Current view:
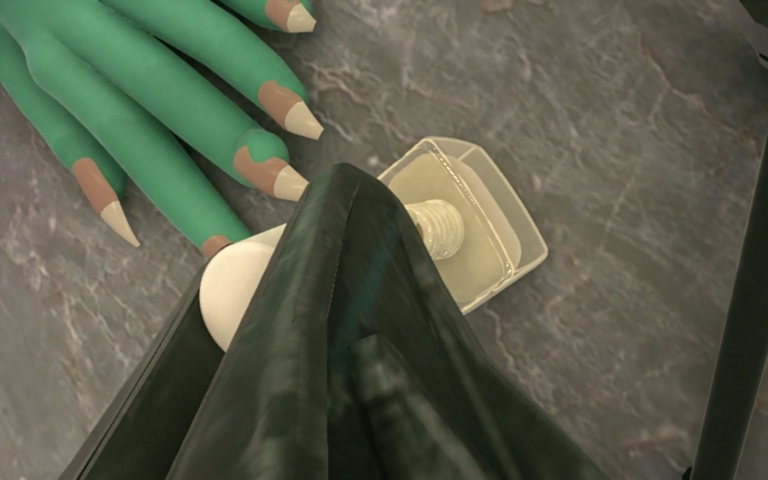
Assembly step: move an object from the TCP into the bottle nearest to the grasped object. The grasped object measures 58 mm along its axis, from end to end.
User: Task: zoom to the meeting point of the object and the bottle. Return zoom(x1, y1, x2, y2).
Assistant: zoom(360, 140, 500, 280)
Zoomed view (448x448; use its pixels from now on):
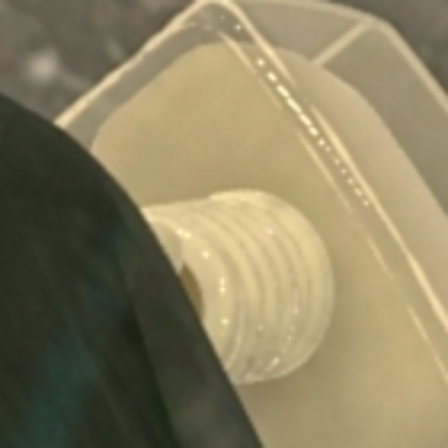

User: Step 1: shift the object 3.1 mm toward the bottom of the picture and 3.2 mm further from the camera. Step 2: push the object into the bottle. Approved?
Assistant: Not yet. Tilt the object's back end 9 degrees toward the top of the picture and 5 degrees further from the camera, pivoting on its leading end. Then make that move, and push it straight in.
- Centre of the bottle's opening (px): (153, 305)
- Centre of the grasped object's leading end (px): (170, 250)
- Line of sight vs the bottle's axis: 25 degrees
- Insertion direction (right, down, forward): [0.45, -0.07, 0.89]
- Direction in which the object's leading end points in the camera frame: [0.36, -0.21, 0.91]
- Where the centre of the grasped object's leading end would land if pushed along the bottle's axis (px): (195, 248)
